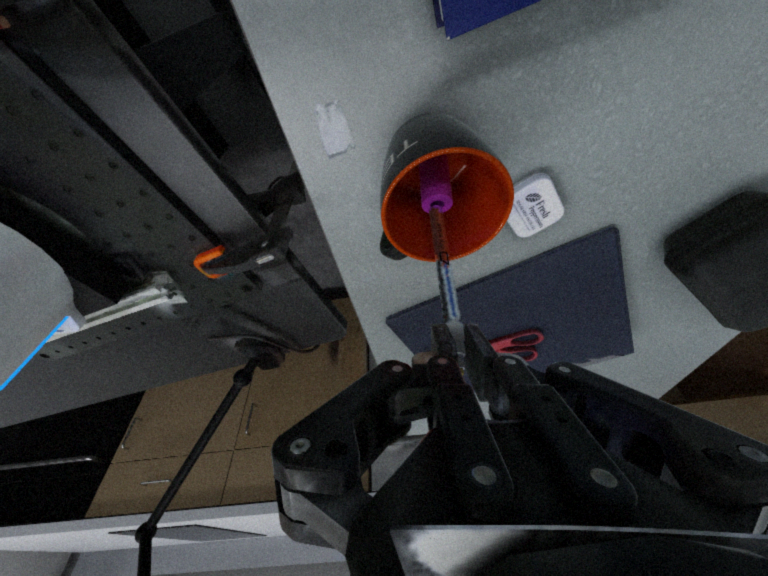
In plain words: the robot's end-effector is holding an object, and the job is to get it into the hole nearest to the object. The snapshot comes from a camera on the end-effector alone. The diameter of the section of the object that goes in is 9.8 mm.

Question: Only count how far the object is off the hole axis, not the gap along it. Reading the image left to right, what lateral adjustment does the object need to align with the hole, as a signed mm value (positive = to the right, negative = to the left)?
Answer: +1.7 mm
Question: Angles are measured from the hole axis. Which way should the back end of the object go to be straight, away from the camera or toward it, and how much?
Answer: Away from the camera, 14 degrees.
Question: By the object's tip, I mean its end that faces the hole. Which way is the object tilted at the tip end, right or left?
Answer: Left
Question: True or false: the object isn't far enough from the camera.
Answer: True
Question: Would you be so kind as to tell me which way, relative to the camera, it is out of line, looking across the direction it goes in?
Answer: Toward the camera
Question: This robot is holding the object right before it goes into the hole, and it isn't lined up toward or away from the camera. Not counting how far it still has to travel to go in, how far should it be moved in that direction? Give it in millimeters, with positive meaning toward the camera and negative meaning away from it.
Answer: -2.2 mm
